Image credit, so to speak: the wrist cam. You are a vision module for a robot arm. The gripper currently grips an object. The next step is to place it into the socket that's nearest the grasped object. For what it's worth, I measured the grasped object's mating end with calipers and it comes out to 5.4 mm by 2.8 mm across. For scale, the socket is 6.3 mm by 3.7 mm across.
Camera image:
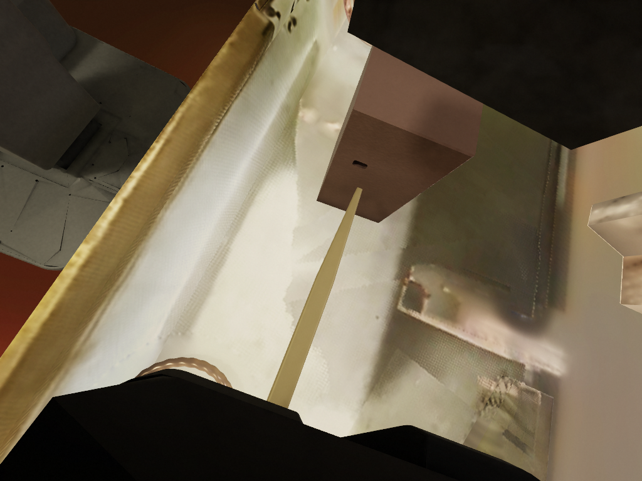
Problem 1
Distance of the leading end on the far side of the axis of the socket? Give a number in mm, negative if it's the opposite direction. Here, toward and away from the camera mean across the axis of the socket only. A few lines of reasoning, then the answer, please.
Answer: Leading end at (359, 188), socket at (359, 164)
Gap along the axis ≈ 9.1 mm
Pushed straight in, it lands at (364, 171)
Its miss has a component of 4.8 px farther from the camera
Scale that way ≈ 1.34 px/mm
Offset = 4.8 / 1.34 = 3.6 mm
Final answer: 3.6

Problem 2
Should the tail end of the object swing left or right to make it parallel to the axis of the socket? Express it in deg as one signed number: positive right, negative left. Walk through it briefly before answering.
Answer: Leading end at (359, 188)
50 mm back along its center line: (317, 300)
If it were straight, that would be at (326, 303)
The difference has a component of 9.6 px left
At about 2.65 px/mm, that's 9.6 / 2.65 = 3.6 mm
Its tail end leans asin(3.6 / 50) = 4° that way, so its leading end points right
Final answer: 4

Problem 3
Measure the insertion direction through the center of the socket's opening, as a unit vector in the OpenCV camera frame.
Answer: [0.29, -0.92, 0.25]
